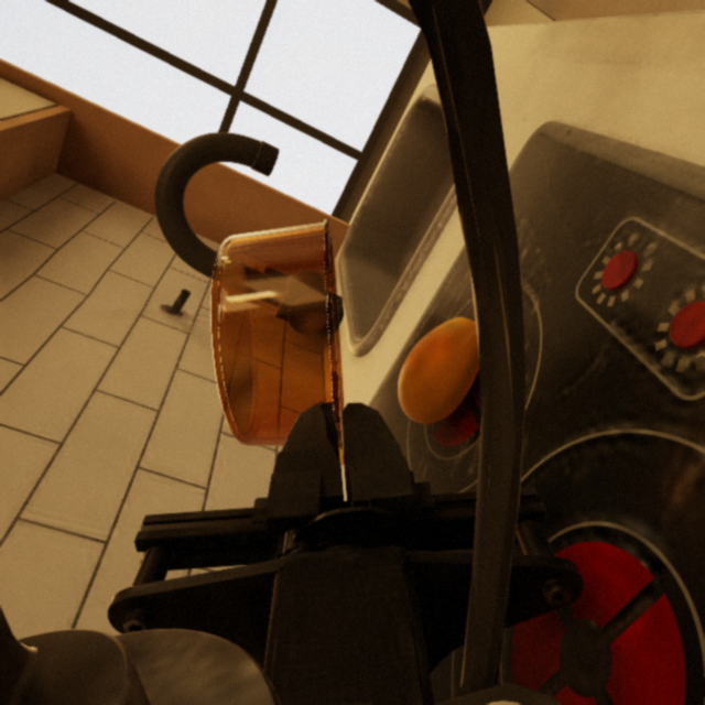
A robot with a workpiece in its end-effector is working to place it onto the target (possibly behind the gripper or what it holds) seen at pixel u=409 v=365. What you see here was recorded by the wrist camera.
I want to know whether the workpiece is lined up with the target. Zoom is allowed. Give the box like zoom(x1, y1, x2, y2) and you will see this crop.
zoom(120, 180, 450, 510)
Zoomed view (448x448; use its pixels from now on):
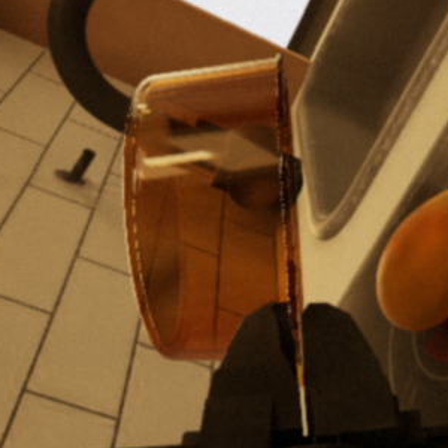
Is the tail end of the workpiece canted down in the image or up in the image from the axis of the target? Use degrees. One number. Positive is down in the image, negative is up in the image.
26
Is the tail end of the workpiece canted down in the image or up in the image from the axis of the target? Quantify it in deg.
down, 26°
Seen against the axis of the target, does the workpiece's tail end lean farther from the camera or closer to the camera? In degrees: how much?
farther, 15°
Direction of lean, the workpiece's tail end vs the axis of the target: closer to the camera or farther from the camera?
farther
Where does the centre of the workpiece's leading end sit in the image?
(294, 210)
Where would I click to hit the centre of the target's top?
(392, 251)
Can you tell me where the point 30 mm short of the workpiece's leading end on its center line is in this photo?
(186, 217)
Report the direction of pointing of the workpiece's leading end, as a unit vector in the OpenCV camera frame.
[1.00, -0.07, 0.00]
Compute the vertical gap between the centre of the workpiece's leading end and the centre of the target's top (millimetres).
31.3 mm
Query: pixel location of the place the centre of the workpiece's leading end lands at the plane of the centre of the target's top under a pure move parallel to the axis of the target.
(392, 250)
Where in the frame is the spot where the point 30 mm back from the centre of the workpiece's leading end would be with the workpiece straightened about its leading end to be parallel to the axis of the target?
(193, 168)
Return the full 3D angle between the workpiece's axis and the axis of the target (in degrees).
30°
